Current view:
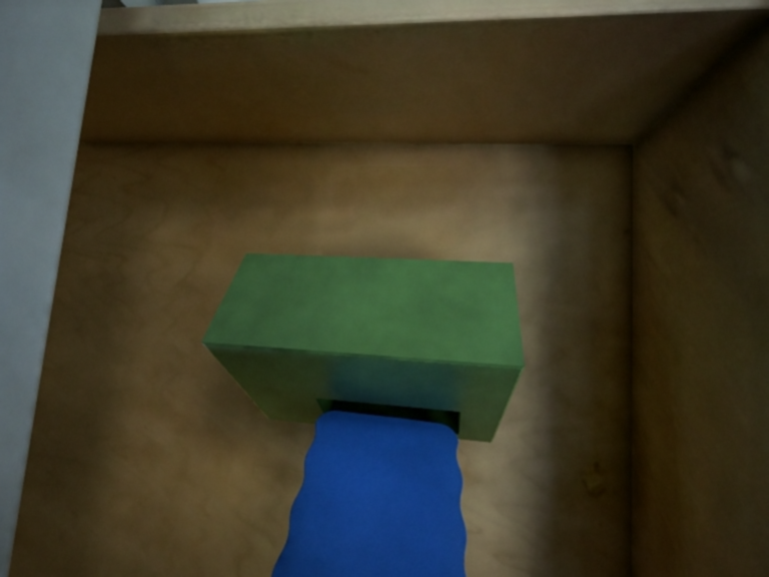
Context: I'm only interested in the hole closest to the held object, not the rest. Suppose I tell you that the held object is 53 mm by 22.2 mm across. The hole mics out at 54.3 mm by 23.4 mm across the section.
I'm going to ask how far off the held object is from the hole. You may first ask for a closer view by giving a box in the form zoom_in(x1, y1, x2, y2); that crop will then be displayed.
zoom_in(250, 317, 510, 577)
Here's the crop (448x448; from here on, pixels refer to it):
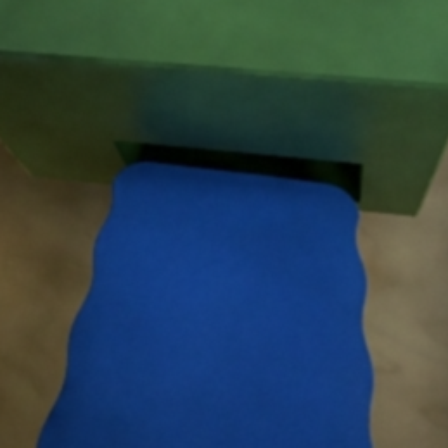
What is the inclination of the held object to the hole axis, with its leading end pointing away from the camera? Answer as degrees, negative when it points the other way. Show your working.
If it were straight, the held object would be seen about 72° from end-on
It's seen about 55° from end-on
Its rear end leans 72 - 55 = 17° nearer to the camera, so its leading end points further from the camera
=> 17
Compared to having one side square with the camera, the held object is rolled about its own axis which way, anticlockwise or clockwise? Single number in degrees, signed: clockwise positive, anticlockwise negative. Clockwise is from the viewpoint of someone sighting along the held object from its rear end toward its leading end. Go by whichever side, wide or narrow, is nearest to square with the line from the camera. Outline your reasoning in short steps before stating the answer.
Across its leading end, its midline runs from (134, 187) to (339, 215)
Square to the camera, that would run from (134, 188) to (340, 214)
So it's rolled about 1° clockwise
=> 1
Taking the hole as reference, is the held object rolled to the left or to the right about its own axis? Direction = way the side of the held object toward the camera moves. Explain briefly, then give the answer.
Across its leading end, its midline runs from (134, 187) to (339, 215)
Matched to the hole, that would run from (135, 195) to (341, 207)
So it's rolled about 7° to the right
=> Right
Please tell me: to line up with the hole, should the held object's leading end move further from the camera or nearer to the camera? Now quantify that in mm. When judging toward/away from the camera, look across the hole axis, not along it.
5.6 mm nearer
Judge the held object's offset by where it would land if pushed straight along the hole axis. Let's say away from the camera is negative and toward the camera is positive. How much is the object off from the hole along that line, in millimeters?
-5.6 mm
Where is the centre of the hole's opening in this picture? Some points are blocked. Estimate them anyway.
(240, 172)
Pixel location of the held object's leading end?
(236, 201)
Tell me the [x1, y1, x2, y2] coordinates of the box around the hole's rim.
[111, 140, 367, 202]
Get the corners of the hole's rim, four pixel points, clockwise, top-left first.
(111, 140), (367, 164), (359, 202), (133, 179)
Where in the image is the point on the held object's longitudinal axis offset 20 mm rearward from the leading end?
(226, 287)
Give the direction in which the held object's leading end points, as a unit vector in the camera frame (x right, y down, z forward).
[0.10, -0.55, 0.83]
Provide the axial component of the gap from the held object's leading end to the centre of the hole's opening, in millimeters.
4.6
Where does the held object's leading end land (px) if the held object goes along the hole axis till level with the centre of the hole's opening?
(238, 181)
